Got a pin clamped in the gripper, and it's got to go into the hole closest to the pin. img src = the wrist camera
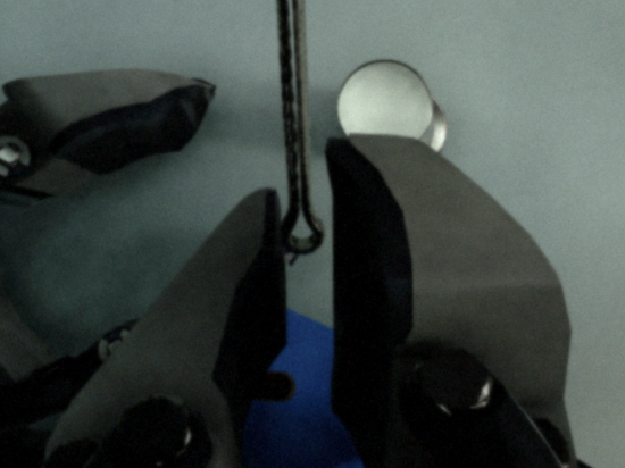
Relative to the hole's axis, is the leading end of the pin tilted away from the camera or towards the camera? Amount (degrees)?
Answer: 1 deg towards

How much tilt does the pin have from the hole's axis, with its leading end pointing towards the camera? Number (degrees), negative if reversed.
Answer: 1

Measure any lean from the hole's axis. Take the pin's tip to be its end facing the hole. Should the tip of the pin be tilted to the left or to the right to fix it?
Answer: The tip should be tilted to the left.

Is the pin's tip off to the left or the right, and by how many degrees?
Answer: The right, 10°

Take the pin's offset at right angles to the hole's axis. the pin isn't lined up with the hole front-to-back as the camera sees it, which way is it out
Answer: back, away from the camera

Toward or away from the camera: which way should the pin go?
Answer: Toward the camera
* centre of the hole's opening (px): [262, 385]
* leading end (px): [303, 252]
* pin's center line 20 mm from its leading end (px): [297, 147]
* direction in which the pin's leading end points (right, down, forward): [0.00, 0.85, 0.53]
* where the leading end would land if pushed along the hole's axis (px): [283, 379]
